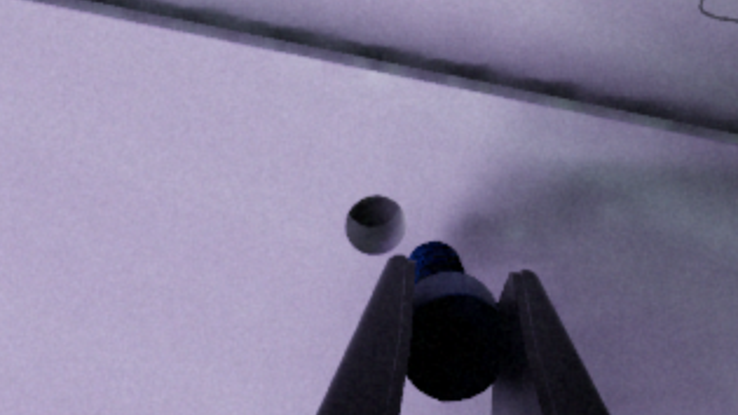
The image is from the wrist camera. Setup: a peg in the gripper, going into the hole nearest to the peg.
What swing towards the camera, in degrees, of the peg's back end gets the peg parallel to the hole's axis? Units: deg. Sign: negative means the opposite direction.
-2
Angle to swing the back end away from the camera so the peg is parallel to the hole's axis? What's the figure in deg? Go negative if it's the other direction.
+2
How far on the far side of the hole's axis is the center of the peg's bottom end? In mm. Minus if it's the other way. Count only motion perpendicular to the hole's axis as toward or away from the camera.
+5
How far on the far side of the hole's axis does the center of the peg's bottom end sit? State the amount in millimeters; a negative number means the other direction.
+5
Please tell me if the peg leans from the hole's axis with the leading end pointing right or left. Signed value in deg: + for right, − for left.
0
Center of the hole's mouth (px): (376,225)
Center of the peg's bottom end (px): (432,267)
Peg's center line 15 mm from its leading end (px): (443,306)
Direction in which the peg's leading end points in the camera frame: [-0.13, -0.05, 0.99]
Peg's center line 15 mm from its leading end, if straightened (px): (445,309)
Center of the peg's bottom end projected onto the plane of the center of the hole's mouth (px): (426,246)
